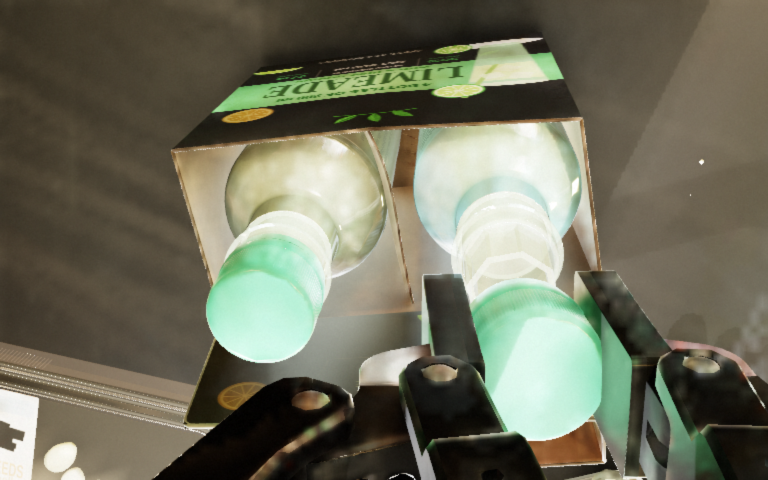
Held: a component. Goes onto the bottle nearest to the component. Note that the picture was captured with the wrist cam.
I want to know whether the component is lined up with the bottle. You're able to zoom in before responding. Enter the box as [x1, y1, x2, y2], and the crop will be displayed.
[390, 170, 700, 480]
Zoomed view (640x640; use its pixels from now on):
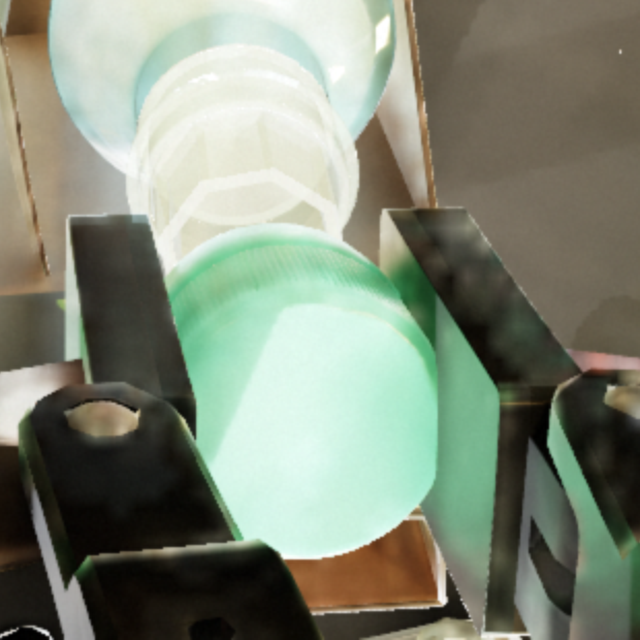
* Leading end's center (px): (270, 348)
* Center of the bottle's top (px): (253, 254)
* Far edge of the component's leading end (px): (290, 468)
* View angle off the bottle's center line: 27°
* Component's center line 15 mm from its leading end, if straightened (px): (283, 434)
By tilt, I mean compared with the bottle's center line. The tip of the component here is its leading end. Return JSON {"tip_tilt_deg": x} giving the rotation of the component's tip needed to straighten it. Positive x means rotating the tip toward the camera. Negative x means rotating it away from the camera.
{"tip_tilt_deg": 9}
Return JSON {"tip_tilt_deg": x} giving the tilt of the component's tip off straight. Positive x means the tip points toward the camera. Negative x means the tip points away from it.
{"tip_tilt_deg": -9}
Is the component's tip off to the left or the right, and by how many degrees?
The left, 6°
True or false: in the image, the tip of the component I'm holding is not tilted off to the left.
False
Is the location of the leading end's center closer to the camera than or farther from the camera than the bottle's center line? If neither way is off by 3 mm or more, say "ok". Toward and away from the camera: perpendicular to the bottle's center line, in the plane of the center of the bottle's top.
ok
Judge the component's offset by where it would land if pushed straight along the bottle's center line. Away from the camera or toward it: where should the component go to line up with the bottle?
Away from it
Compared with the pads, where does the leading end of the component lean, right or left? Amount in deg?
Right, 1°
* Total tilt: 10°
